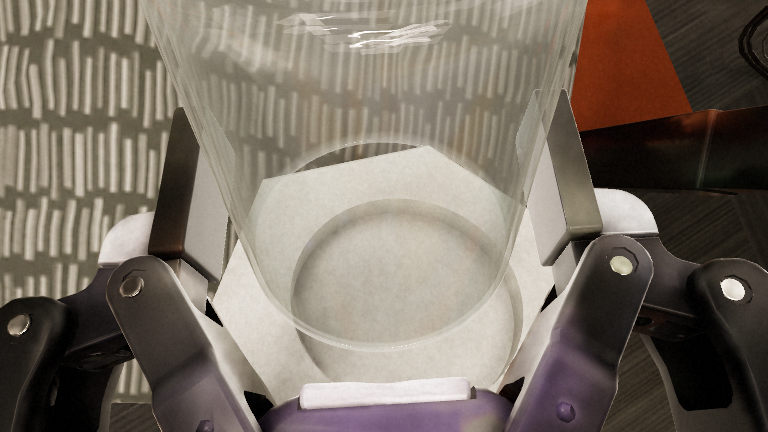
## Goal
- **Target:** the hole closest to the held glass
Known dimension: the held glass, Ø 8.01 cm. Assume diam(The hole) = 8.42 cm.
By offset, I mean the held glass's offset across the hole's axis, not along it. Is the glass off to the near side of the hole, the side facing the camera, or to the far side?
far

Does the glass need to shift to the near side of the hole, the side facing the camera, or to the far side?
near

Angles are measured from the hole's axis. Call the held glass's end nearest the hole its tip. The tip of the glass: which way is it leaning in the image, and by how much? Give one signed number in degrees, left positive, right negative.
-8°

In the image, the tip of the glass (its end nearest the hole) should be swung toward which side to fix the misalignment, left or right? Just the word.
left

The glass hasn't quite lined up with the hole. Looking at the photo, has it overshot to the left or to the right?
It has overshot to the left.

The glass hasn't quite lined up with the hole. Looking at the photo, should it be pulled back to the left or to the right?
It should be pulled back to the right.

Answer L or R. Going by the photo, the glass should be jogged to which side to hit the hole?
R
